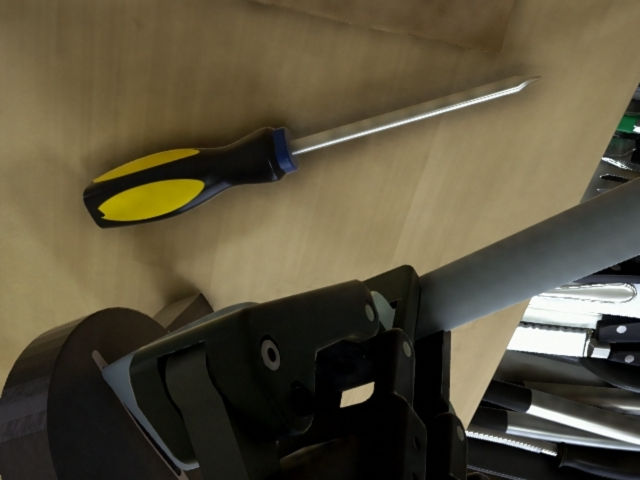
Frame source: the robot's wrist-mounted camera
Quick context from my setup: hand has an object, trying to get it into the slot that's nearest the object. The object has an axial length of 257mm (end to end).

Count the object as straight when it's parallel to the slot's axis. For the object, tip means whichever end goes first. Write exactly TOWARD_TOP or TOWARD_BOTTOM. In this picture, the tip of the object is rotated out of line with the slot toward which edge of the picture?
TOWARD_BOTTOM
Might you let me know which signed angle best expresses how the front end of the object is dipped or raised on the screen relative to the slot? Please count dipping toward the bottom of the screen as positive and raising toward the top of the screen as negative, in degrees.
+5°
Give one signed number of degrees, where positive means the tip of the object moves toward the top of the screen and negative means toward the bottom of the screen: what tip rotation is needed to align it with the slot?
5
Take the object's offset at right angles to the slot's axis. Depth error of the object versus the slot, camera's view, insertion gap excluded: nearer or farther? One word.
nearer
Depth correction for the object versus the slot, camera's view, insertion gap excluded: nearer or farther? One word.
farther
